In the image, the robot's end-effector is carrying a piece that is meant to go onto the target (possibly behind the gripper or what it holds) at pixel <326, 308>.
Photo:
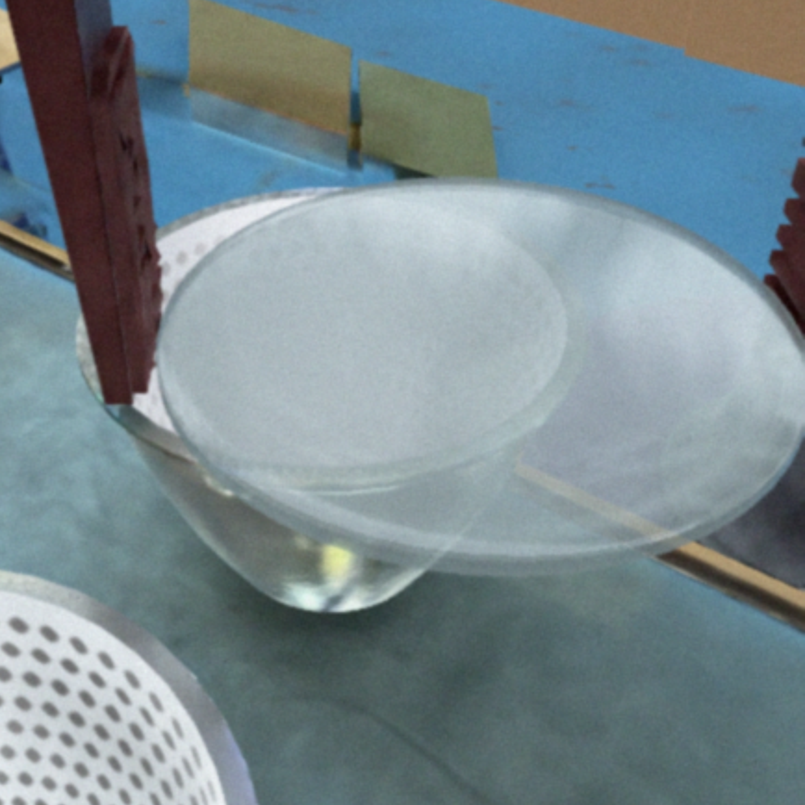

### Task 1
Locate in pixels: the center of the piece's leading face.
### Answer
[466, 341]

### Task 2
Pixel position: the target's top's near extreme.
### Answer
[305, 485]

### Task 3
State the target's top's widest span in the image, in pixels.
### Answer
516 px

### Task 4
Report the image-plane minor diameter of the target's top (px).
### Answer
295 px

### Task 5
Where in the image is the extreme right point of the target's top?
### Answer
[590, 315]

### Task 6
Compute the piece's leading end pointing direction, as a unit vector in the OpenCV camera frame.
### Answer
[0.07, 0.79, 0.61]

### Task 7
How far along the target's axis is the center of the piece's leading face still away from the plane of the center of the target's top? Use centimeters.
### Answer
0.5 cm

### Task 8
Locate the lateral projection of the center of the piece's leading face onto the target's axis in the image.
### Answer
[325, 279]

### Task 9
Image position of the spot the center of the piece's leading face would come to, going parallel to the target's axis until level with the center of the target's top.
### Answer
[463, 371]

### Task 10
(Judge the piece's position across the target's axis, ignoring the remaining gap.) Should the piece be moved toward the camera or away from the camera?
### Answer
away from the camera

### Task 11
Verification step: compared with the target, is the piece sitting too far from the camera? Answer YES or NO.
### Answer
NO

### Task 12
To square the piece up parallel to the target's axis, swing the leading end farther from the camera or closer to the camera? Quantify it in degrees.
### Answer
0°

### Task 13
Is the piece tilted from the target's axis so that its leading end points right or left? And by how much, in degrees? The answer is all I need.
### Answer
0°
